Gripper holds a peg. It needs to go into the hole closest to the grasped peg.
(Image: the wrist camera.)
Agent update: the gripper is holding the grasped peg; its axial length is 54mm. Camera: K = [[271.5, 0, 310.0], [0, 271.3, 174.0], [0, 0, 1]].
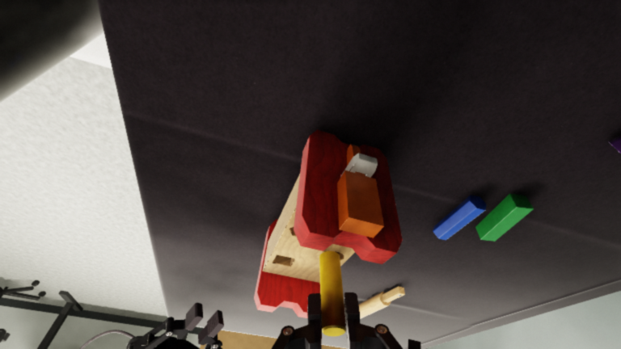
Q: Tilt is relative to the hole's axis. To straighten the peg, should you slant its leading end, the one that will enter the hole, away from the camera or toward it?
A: toward
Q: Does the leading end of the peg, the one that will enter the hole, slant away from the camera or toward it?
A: away
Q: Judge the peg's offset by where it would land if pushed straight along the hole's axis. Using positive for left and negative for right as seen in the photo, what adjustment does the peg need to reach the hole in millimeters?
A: -3.2 mm
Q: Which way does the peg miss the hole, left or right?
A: left
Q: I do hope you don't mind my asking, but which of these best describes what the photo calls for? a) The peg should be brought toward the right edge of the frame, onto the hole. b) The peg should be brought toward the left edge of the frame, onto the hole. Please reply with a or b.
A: a
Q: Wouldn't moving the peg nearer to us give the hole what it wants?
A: No
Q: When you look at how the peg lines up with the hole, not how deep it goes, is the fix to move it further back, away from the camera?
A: Yes
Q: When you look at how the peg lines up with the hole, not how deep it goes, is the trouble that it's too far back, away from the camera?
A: No
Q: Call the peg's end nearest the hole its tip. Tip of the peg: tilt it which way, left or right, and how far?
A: 4° to the right
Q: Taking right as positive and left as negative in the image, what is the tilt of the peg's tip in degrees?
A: -4°
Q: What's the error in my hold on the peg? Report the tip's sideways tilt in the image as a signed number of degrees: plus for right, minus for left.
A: -4°
